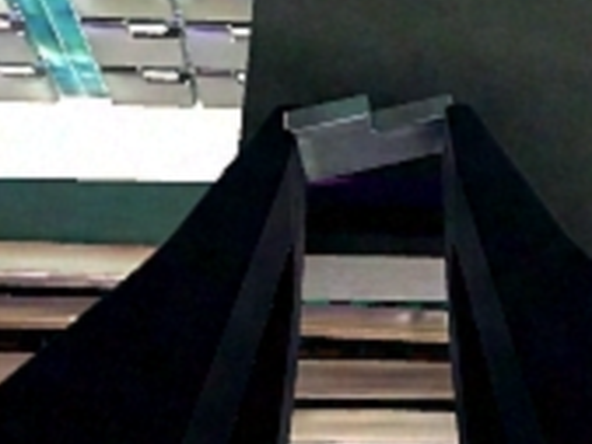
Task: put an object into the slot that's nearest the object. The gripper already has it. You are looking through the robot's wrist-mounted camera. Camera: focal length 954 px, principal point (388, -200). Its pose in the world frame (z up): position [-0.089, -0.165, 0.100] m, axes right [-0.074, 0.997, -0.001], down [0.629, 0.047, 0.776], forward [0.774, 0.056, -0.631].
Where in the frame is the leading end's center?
(374, 157)
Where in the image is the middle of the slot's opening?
(388, 205)
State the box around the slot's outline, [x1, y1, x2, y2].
[299, 177, 475, 233]
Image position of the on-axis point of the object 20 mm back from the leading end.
(372, 105)
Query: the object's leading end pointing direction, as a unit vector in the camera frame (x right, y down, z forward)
[0.00, 0.58, 0.81]
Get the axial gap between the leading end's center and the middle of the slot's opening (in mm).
11.4 mm
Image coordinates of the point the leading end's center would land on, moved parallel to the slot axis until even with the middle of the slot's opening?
(370, 187)
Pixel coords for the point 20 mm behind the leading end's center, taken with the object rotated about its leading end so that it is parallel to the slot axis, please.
(383, 93)
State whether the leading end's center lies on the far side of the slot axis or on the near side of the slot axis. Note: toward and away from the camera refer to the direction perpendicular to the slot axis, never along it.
Far side
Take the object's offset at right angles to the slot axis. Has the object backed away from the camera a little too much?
Yes
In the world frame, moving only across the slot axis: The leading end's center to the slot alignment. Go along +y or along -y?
+y
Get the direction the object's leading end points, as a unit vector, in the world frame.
[1.00, 0.07, -0.06]
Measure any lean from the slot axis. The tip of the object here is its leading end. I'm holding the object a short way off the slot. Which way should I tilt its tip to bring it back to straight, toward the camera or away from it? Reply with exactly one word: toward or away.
toward
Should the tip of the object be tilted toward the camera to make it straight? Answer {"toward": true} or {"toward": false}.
{"toward": true}
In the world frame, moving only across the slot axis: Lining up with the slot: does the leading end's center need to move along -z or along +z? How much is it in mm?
+z, 2.3 mm
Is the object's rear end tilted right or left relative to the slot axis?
Left
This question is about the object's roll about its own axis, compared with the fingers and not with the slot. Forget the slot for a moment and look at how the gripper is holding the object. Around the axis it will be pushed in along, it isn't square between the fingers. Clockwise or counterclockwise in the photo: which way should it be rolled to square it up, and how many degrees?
clockwise, 12 degrees
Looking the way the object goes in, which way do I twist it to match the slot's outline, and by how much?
Clockwise, 13°
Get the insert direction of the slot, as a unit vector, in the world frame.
[1.00, 0.02, 0.00]
